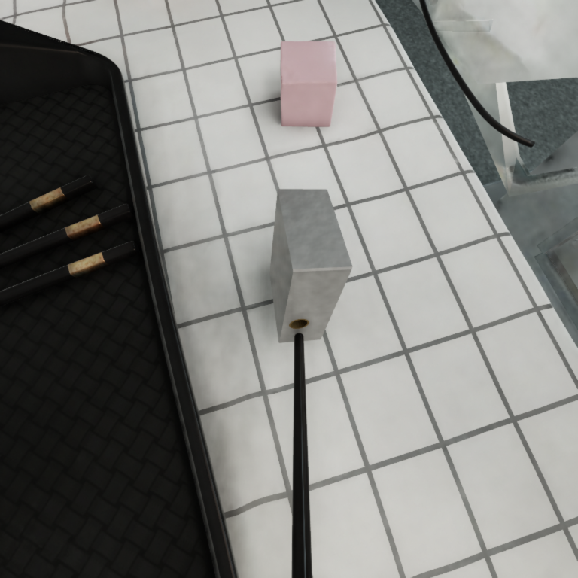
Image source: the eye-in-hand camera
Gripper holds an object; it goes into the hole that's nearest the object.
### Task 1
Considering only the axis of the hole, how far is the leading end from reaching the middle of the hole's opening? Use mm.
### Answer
0.4 mm

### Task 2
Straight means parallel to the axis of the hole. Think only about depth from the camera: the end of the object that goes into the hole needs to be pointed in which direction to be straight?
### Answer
Toward the camera

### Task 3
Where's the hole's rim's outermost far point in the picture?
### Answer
(299, 327)

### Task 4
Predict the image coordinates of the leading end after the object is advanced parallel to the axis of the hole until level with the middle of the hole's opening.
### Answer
(298, 333)

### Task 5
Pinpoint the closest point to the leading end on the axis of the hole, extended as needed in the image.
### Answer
(299, 324)

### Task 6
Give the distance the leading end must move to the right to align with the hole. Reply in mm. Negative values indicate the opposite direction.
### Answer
0.8

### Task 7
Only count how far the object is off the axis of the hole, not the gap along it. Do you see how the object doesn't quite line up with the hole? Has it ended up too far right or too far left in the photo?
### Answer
It's ended up too far left.

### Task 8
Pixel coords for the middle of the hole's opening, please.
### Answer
(299, 324)

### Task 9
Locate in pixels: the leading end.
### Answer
(298, 334)

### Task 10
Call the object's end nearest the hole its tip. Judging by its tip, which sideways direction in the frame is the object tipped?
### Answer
Right

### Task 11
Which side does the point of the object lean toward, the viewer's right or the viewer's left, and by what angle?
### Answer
The viewer's right, 8°

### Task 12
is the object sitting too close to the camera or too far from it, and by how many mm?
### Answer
too far from the camera, 9.2 mm

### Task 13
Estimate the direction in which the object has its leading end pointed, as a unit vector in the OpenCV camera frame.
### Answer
[0.01, -0.79, 0.62]

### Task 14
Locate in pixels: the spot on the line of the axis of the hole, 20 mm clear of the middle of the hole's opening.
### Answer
(307, 370)
